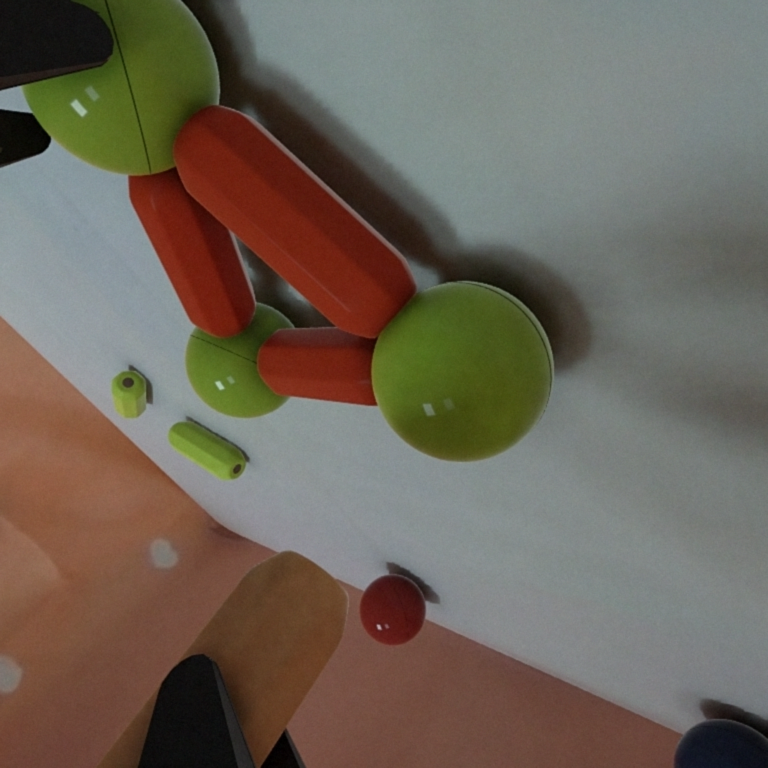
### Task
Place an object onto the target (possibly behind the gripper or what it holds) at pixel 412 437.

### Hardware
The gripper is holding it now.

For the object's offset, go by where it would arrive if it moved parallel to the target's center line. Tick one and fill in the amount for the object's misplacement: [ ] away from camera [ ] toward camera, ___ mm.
Away from camera, 1.6 mm
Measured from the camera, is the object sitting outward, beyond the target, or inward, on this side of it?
Outward
